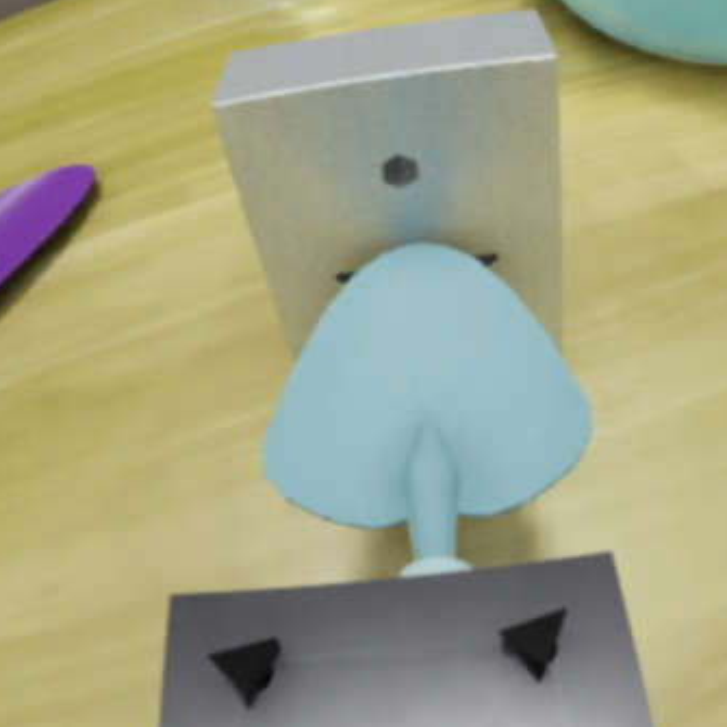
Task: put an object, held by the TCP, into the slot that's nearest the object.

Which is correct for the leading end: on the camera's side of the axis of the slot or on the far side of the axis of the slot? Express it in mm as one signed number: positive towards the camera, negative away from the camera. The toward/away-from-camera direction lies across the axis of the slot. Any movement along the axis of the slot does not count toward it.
12
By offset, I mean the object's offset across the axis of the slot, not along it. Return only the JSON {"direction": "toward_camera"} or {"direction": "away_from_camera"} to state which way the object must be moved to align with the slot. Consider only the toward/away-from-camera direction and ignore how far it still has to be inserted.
{"direction": "away_from_camera"}
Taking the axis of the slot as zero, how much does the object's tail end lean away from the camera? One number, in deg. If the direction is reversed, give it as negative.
2
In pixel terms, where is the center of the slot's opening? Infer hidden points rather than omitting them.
(417, 277)
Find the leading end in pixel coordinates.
(413, 246)
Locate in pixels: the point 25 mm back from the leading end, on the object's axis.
(418, 306)
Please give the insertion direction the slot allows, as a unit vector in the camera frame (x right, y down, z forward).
[-0.06, -0.72, 0.70]
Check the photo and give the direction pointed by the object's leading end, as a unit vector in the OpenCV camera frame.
[-0.07, -0.73, 0.68]
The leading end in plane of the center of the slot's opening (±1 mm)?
Yes
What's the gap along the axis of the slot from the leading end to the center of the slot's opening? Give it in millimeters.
0 mm
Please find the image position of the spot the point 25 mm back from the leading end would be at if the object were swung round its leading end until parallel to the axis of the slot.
(417, 304)
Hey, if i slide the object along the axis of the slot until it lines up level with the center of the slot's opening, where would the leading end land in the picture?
(413, 245)
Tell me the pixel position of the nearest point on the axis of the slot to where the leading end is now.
(418, 278)
